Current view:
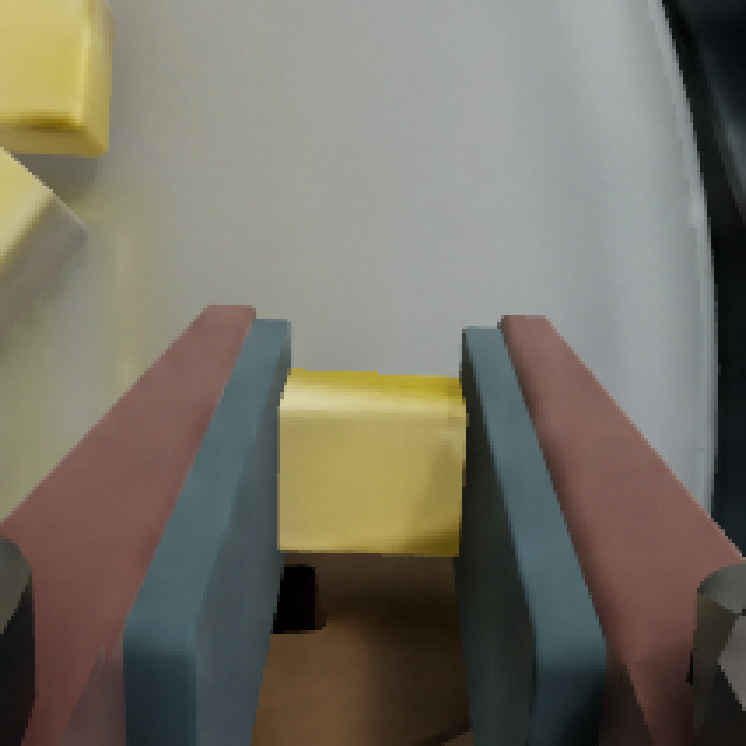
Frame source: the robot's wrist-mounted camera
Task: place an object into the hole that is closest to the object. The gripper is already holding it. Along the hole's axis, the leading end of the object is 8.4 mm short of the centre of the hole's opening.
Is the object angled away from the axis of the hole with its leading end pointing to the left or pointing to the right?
left

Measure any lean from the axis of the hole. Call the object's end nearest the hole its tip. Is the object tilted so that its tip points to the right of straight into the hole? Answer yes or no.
no

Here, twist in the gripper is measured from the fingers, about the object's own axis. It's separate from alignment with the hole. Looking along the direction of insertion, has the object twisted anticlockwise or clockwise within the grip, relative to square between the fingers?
anticlockwise

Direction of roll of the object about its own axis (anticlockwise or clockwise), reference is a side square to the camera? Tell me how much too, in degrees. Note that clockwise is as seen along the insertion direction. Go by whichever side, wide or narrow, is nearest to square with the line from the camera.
7° anticlockwise

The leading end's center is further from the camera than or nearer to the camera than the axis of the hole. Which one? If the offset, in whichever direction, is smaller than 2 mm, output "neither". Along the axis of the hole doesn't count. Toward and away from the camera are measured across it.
nearer

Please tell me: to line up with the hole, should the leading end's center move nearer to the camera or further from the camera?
further

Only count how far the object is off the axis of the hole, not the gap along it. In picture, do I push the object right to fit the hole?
No

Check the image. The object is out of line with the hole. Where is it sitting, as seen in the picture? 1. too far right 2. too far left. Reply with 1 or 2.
1
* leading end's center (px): (357, 528)
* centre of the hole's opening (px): (200, 601)
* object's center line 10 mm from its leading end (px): (365, 412)
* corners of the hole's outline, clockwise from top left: (86, 575), (314, 564), (326, 631), (70, 644)
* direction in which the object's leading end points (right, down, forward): [-0.08, 0.93, 0.37]
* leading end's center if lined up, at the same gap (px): (195, 513)
